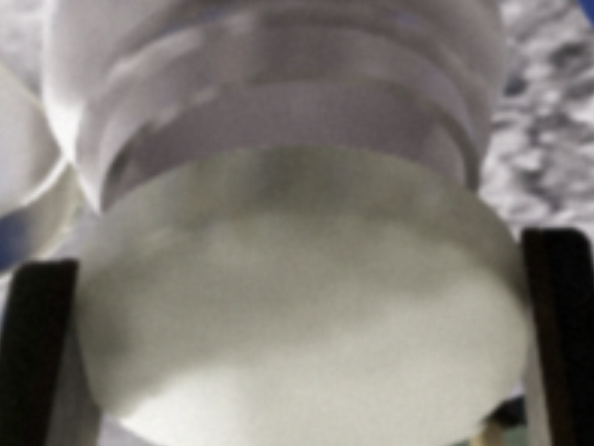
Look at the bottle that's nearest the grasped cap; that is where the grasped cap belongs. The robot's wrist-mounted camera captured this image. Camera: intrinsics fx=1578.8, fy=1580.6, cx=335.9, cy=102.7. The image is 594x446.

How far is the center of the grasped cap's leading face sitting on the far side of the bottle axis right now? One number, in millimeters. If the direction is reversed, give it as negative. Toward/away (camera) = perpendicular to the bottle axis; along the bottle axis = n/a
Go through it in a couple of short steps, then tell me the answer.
Leading end at [300, 290], bottle at [292, 201]
Gap along the axis ≈ 7.4 mm
Pushed straight on, it lands at [294, 229]
Its miss has a component of 28.3 px away from the camera
Scale that way ≈ 6.26 px/mm
Offset = 28.3 / 6.26 = 4.5 mm
So: 4.5

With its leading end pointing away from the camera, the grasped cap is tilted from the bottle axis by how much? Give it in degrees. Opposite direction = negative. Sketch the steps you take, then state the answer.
Leading end at [300, 290]
10 mm back along its center line: [301, 379]
If it were straight, that would be at [310, 379]
The difference has a component of 0.9 px towards the camera
At about 5.84 px/mm, that's 0.9 / 5.84 = 0.2 mm
Its tail end leans asin(0.2 / 10) = 1° that way, so its leading end points away from the camera
So: 1

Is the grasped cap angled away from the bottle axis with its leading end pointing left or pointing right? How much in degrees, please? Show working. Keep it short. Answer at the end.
Leading end at [300, 290]
10 mm back along its center line: [301, 379]
If it were straight, that would be at [310, 379]
The difference has a component of 9.0 px left
At about 10.87 px/mm, that's 9.0 / 10.87 = 0.8 mm
Its tail end leans asin(0.8 / 10) = 5° that way, so its leading end points right
So: right, 5°

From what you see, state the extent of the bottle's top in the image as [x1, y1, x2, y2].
[99, 69, 481, 311]

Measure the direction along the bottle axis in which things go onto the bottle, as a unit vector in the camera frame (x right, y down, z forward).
[-0.11, -0.74, 0.66]
